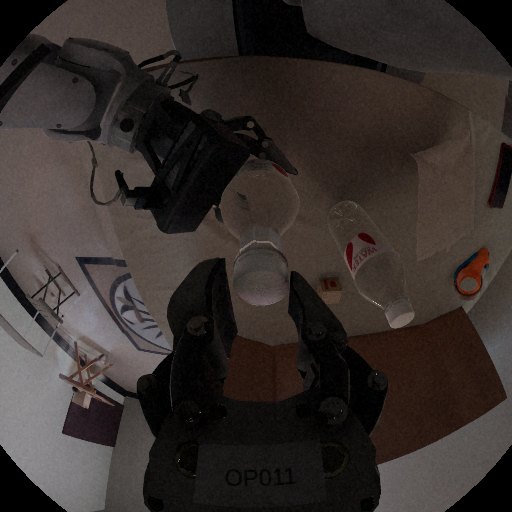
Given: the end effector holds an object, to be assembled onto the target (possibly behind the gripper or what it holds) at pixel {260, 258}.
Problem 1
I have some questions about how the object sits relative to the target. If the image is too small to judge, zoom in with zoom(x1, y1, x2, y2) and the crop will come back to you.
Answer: zoom(210, 230, 310, 330)
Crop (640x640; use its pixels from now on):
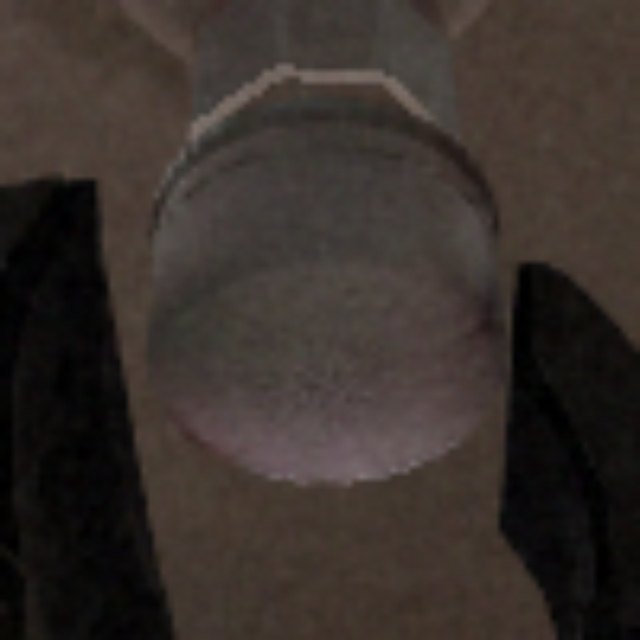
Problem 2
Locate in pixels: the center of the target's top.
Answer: x=321, y=179
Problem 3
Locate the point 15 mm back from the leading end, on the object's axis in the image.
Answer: x=325, y=349
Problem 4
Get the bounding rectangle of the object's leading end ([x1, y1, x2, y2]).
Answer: [152, 96, 497, 347]
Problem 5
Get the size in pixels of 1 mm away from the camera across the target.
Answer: 8.1
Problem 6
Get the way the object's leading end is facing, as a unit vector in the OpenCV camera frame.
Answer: [0.01, -0.66, 0.75]
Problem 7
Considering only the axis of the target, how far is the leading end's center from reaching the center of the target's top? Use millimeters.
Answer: 2.1 mm
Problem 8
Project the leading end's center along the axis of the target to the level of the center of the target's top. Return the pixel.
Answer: x=324, y=218
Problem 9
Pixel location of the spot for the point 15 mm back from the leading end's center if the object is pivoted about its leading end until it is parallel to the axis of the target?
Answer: x=324, y=345
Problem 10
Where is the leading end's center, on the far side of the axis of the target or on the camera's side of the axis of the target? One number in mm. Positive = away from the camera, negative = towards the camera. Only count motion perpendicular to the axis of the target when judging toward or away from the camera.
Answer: 4.9
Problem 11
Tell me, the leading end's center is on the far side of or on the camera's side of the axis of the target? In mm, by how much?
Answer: far side, 4.9 mm
